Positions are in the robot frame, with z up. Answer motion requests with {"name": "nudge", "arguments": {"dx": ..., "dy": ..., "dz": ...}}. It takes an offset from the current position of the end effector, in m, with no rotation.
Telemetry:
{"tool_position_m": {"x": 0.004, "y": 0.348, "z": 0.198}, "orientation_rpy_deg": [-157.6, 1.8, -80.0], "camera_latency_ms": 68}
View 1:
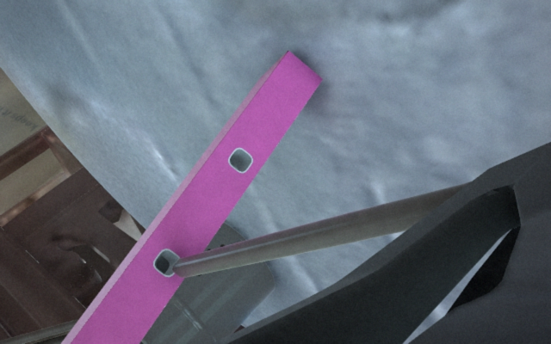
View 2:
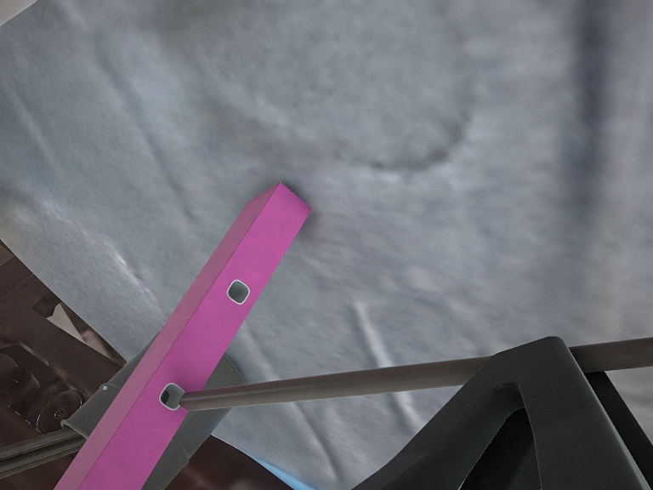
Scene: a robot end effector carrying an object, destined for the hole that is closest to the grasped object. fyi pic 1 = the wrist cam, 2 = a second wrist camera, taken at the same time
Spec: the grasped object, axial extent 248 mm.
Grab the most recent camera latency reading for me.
68 ms
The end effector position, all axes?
{"x": 0.004, "y": 0.348, "z": 0.198}
